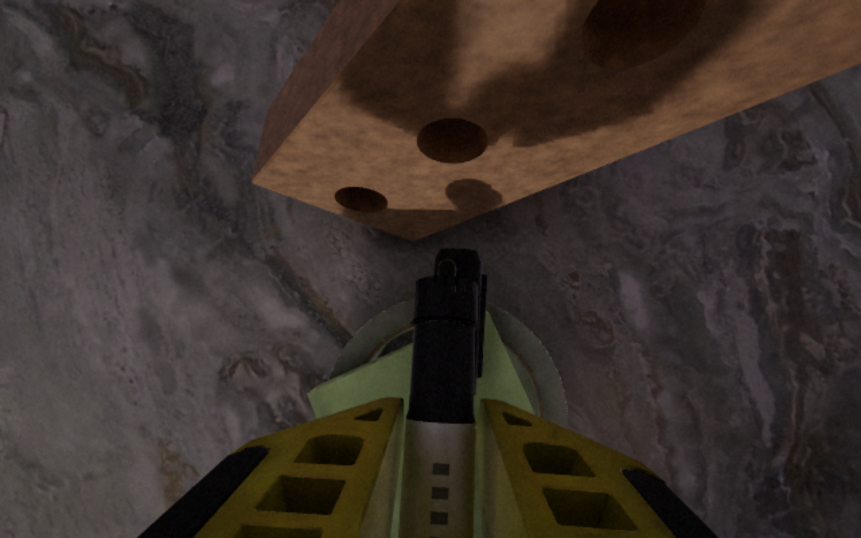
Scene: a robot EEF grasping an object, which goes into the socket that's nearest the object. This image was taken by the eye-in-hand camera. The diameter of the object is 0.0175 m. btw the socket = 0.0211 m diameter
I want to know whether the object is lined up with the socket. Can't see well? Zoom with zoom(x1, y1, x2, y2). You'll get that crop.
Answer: zoom(200, 0, 720, 520)
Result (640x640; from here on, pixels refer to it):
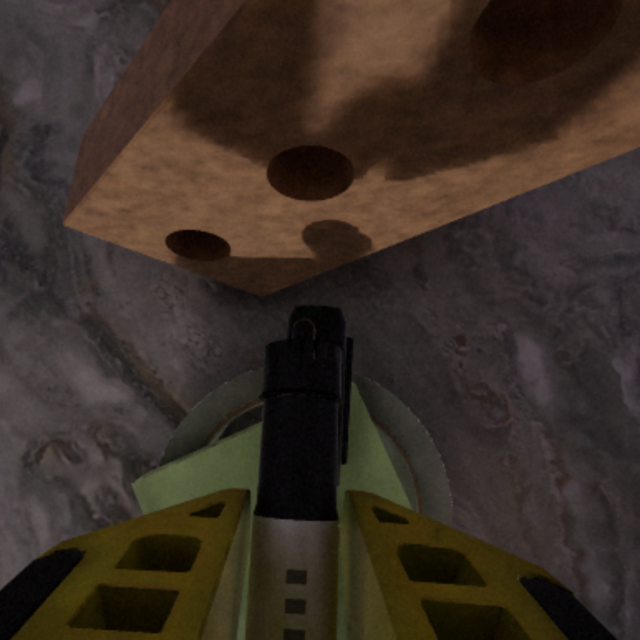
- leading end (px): [304, 319]
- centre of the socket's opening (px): [310, 175]
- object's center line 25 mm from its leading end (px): [299, 434]
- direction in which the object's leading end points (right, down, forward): [0.05, -0.95, 0.31]
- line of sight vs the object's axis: 70°
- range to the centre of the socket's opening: 11.5 cm
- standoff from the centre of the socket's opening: 36 mm
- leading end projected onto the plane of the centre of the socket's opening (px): [310, 180]
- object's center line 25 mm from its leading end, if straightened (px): [299, 434]
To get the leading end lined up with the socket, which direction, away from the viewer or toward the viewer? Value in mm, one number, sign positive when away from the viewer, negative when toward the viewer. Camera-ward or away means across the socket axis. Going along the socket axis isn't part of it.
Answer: -2
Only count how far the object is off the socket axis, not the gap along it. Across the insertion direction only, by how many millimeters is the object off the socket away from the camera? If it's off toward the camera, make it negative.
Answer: +2 mm
